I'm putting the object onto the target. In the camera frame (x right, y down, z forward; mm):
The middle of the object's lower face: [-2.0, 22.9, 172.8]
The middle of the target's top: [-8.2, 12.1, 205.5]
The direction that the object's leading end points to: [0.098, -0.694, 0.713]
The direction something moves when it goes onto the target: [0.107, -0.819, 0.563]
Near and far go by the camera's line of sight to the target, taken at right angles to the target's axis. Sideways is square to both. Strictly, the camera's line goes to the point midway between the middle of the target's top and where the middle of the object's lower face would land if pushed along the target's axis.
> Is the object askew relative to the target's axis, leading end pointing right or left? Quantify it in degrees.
Right, 1°
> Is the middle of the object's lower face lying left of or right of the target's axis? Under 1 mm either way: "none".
Right
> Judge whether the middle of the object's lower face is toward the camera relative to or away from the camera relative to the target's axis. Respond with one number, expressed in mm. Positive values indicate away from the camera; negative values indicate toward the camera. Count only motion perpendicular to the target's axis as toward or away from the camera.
-22
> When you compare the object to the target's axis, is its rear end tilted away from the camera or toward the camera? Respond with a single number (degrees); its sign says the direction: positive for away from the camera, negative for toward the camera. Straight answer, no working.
-11
